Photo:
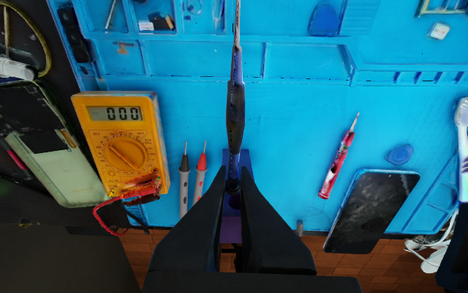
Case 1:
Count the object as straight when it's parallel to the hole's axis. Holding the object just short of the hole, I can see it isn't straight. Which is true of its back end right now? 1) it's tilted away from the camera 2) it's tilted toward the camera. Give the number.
2

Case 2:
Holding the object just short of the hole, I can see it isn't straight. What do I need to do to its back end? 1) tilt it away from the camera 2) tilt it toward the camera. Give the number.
1

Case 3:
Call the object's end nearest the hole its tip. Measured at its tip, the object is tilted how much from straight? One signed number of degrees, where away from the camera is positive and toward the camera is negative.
+11°

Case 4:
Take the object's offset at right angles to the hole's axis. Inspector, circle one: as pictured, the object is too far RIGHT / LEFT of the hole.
Left

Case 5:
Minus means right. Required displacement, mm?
-5.0 mm

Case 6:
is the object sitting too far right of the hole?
no

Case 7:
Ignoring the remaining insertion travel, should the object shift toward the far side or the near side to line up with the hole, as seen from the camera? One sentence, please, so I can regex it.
It should shift toward the near side.

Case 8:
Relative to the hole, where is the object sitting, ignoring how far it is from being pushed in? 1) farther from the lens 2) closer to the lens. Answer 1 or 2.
1

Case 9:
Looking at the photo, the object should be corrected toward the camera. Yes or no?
Yes
